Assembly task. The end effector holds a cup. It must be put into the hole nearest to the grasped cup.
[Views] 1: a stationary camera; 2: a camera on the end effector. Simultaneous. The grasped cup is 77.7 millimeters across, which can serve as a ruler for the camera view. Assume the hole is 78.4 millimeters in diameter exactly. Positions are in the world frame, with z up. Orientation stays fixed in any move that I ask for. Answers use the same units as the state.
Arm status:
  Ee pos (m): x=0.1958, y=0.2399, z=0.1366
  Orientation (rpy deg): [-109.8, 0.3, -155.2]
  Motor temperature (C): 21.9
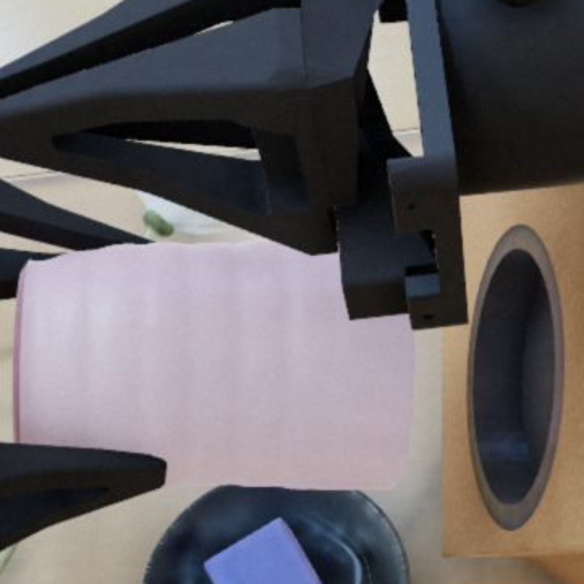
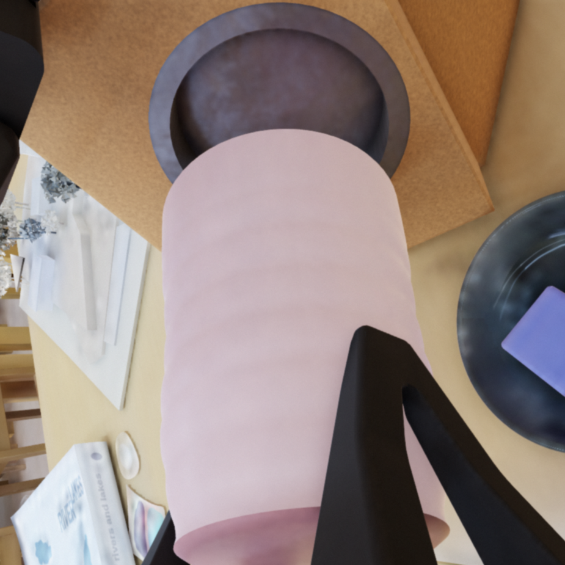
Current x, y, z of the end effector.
x=0.1958, y=0.2399, z=0.1366
